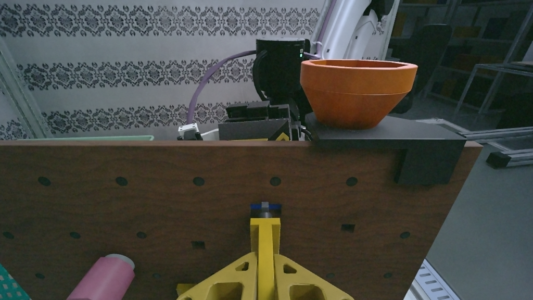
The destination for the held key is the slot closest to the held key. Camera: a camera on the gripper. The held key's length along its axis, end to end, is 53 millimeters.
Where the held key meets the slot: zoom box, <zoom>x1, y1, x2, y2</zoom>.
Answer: <zoom>200, 160, 340, 300</zoom>
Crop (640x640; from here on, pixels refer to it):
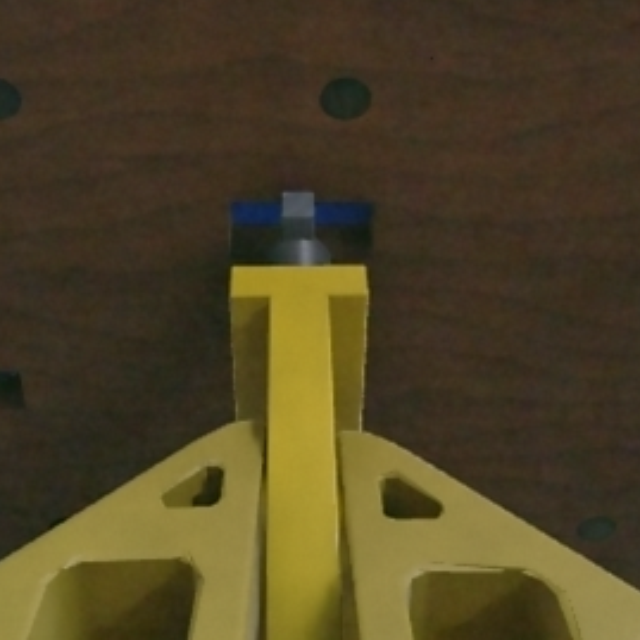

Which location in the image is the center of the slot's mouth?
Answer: (301, 230)

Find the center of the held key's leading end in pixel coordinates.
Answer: (297, 237)

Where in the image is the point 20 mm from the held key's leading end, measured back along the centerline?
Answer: (299, 381)

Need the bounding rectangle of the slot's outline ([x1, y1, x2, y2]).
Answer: [227, 203, 374, 257]

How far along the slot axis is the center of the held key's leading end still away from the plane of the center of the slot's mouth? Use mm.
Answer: 1.1 mm

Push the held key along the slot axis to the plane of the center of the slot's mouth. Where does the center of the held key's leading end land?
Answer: (297, 231)

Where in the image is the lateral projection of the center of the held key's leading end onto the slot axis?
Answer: (301, 237)

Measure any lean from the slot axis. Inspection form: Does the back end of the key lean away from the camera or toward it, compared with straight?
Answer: The back end leans 3.4° away from the camera.

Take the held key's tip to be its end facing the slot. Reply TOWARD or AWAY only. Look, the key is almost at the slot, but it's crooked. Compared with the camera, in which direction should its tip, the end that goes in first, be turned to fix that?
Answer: AWAY

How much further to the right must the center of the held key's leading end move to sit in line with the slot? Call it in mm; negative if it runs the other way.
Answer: +0.5
